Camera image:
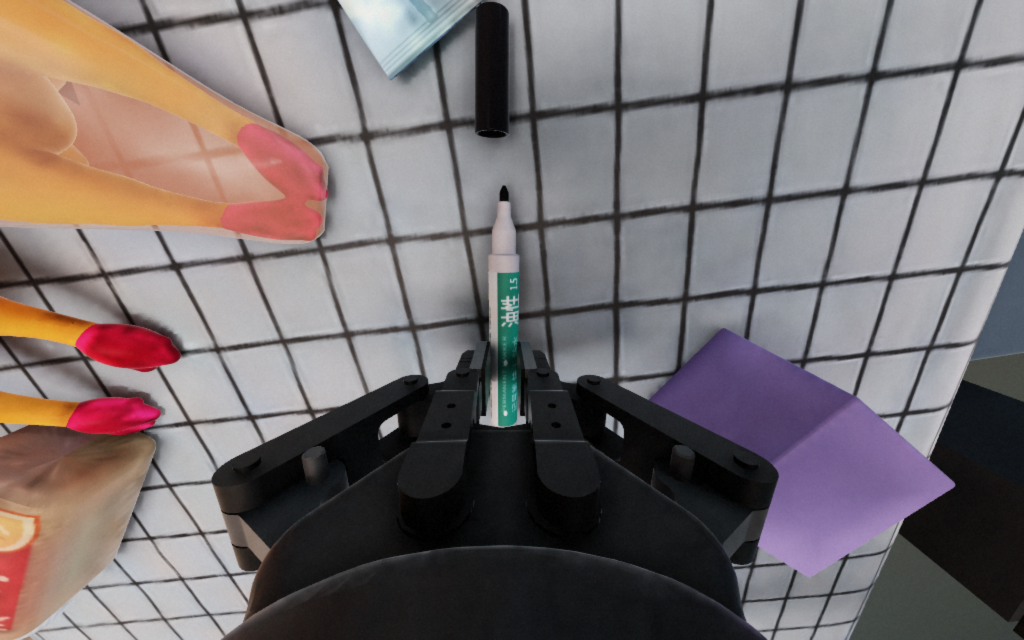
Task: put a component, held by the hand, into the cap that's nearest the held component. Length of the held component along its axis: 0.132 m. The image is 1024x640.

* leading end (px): (504, 185)
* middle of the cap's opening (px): (492, 134)
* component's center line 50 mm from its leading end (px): (504, 292)
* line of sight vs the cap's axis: 78 degrees
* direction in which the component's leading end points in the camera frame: [0.01, -0.97, -0.24]
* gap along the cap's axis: 2.03 cm
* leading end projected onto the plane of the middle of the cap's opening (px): (504, 135)
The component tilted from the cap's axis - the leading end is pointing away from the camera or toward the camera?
away
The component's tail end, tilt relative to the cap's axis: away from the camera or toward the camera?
toward
